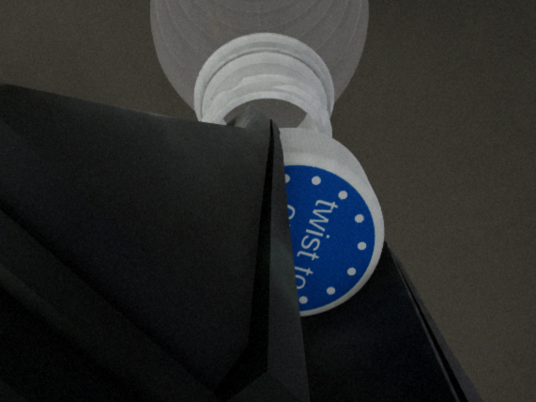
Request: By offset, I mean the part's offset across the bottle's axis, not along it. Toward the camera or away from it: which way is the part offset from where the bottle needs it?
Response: Away
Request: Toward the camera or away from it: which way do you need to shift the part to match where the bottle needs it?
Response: Toward
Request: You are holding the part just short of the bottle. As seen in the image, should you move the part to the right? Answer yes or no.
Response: No
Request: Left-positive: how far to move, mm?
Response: 3.3 mm
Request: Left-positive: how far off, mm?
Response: -3.3 mm
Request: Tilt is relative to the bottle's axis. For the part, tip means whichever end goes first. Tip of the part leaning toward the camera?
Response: No
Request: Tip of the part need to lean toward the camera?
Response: Yes
